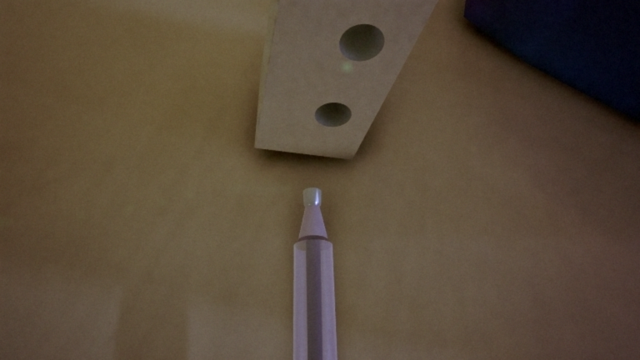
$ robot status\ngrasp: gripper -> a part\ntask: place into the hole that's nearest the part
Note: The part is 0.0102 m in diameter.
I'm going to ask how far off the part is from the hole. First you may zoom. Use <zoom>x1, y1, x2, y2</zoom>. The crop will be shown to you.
<zoom>200, 40, 520, 360</zoom>
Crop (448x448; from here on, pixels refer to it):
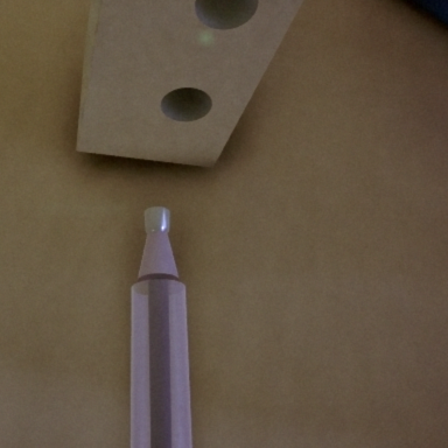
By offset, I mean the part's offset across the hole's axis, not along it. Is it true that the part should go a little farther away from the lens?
Yes
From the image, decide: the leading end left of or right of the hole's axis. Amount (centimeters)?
Left, 0.71 cm
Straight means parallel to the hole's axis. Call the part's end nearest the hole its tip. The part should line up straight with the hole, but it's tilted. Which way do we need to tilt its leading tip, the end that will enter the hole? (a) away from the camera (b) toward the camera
a
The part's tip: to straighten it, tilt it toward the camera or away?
Away, by 3°.
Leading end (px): (157, 212)
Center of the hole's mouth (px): (186, 105)
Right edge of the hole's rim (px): (212, 104)
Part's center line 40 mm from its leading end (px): (160, 423)
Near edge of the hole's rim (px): (186, 87)
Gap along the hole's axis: 3.03 cm
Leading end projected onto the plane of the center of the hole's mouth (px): (155, 99)
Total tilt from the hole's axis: 3°
